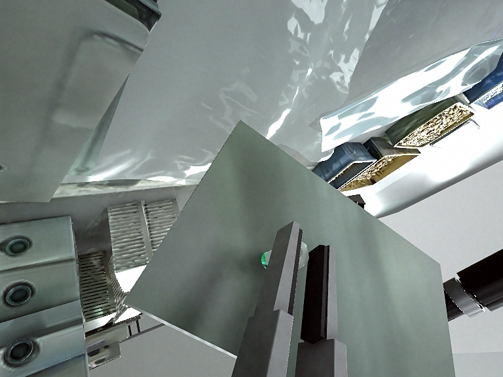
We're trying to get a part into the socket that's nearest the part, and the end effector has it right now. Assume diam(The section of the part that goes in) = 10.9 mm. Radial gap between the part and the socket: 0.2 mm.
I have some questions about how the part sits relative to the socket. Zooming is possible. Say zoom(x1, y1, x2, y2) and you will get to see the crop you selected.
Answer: zoom(230, 200, 330, 300)
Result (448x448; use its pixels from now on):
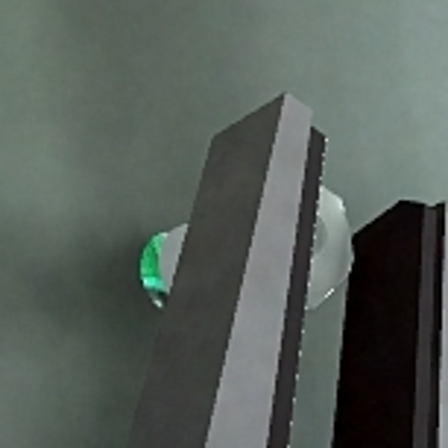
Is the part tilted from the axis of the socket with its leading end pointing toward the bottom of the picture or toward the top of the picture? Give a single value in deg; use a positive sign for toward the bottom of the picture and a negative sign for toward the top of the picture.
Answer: -3
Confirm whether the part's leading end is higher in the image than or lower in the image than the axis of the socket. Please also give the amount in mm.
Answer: 0 mm
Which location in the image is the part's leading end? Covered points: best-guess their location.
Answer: (188,267)
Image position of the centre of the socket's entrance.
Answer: (176,272)
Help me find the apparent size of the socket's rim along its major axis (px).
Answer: 85 px
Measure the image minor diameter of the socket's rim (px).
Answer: 67 px
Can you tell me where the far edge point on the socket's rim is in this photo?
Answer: (206,261)
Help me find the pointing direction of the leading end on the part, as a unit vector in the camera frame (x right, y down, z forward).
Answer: [-0.52, 0.38, 0.77]
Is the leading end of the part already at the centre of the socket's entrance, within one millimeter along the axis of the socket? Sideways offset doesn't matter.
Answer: no
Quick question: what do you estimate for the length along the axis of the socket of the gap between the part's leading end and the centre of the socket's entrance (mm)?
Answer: 3 mm
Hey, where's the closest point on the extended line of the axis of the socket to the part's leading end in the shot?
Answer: (189,267)
